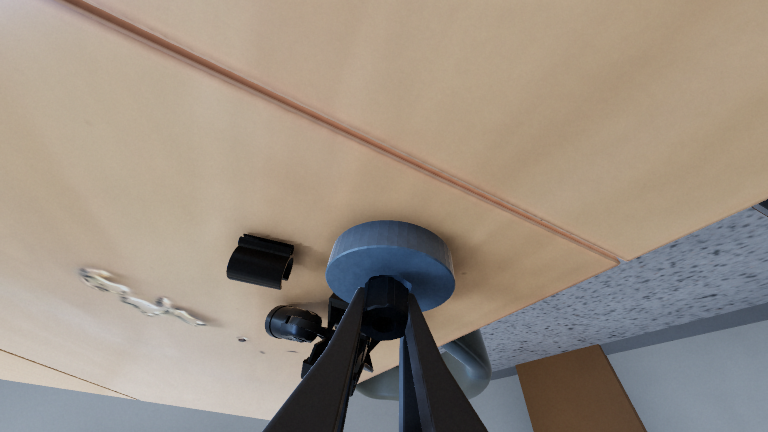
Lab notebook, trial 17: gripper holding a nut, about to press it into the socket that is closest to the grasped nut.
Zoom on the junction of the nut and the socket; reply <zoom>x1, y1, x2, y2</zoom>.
<zoom>330, 220, 460, 350</zoom>
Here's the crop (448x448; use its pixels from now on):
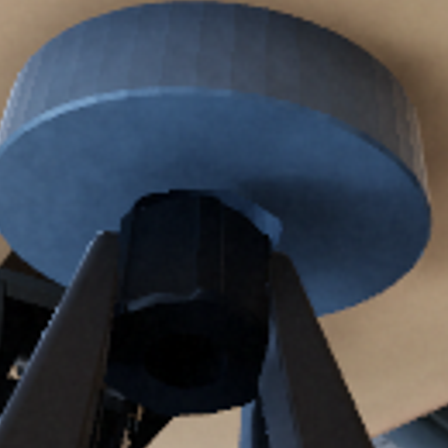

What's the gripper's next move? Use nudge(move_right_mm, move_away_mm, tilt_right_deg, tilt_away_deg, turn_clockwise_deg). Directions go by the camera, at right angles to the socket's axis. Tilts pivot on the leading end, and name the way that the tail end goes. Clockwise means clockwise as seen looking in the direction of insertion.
nudge(1.4, 8.0, -2, 16, 0)

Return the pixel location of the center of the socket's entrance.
[202, 231]

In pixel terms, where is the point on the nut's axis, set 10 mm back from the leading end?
[187, 317]

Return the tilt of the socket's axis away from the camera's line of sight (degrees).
61°

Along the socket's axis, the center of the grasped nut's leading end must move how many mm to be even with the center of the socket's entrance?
7.5 mm

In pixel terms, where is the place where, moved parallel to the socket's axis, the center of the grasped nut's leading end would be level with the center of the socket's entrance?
[195, 200]
